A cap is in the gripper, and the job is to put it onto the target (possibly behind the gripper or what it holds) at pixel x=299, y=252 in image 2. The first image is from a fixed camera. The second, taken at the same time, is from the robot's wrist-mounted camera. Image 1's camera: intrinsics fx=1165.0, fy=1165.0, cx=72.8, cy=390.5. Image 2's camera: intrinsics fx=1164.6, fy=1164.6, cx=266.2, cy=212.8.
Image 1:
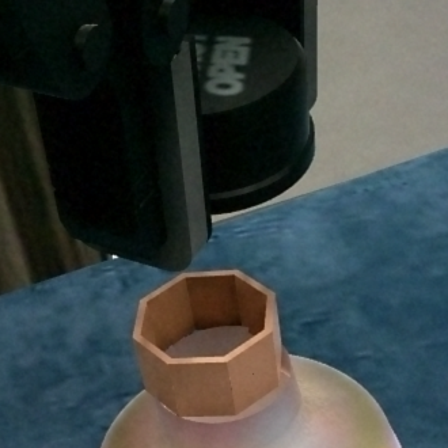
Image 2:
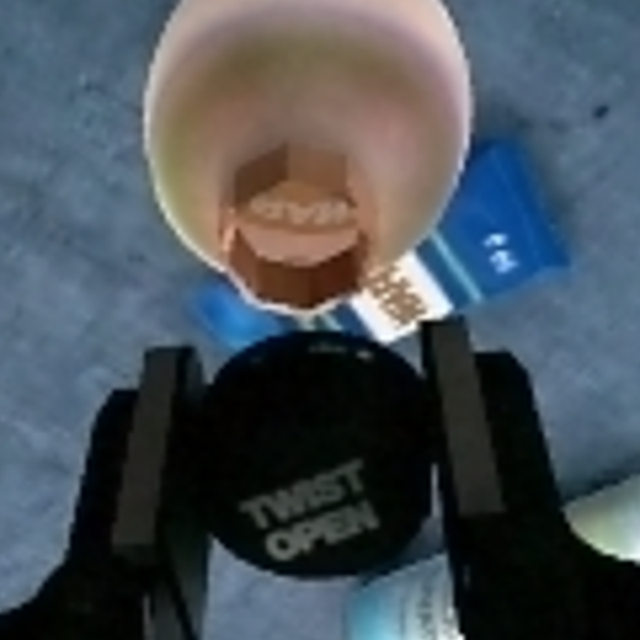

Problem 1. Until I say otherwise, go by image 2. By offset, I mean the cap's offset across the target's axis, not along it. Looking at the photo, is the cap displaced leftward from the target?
No

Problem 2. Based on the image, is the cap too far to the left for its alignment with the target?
No

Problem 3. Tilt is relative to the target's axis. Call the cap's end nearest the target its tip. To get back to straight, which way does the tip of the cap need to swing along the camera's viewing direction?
Away from the camera

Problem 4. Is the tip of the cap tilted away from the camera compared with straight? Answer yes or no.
no

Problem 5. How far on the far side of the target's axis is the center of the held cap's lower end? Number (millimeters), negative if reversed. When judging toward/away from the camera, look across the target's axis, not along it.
5.8

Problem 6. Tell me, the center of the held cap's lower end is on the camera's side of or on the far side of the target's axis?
Far side

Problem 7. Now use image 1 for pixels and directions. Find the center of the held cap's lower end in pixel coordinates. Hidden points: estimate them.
(212, 152)

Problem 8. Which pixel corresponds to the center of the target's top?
(203, 314)

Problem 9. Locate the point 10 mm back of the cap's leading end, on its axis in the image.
(207, 99)

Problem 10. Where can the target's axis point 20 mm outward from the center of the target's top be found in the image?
(187, 227)

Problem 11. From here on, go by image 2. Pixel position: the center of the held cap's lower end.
(317, 417)

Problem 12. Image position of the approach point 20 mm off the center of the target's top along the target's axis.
(298, 322)

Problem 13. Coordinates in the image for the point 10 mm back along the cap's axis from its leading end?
(317, 469)

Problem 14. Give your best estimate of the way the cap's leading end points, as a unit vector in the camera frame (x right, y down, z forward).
[0.03, -0.56, 0.82]

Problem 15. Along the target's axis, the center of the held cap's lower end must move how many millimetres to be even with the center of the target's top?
35.1 mm

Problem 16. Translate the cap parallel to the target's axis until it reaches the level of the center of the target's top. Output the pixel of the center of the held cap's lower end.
(314, 280)

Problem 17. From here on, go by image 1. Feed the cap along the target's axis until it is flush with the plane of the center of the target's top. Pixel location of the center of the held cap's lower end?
(237, 315)

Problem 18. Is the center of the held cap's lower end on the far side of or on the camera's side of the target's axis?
Camera's side

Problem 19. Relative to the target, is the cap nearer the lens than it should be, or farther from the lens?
Nearer

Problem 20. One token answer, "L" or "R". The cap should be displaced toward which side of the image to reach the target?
L

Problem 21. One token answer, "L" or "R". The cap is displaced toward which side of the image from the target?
R
